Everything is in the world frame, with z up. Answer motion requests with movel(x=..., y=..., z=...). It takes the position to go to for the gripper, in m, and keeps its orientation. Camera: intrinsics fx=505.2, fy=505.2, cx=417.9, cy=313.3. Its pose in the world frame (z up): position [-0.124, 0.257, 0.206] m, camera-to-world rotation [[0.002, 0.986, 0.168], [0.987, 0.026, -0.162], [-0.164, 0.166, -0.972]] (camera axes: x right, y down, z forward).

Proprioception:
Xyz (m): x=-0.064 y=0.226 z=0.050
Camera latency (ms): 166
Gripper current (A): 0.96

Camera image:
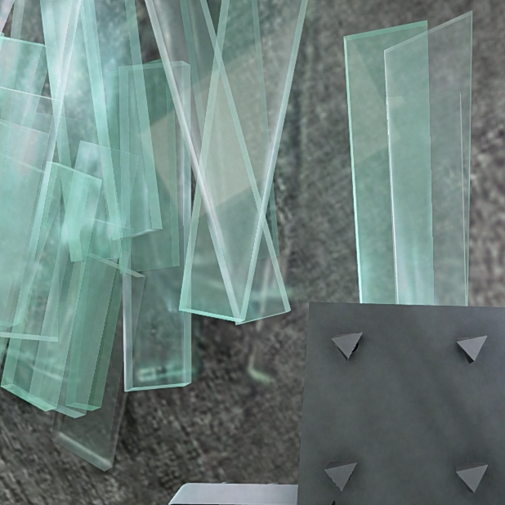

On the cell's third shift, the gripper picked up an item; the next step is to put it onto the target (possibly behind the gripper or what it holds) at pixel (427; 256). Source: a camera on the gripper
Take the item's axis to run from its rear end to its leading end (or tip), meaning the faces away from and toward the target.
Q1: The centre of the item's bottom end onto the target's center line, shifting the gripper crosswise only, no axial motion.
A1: movel(x=-0.059, y=0.234, z=0.050)
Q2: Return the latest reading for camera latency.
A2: 166 ms
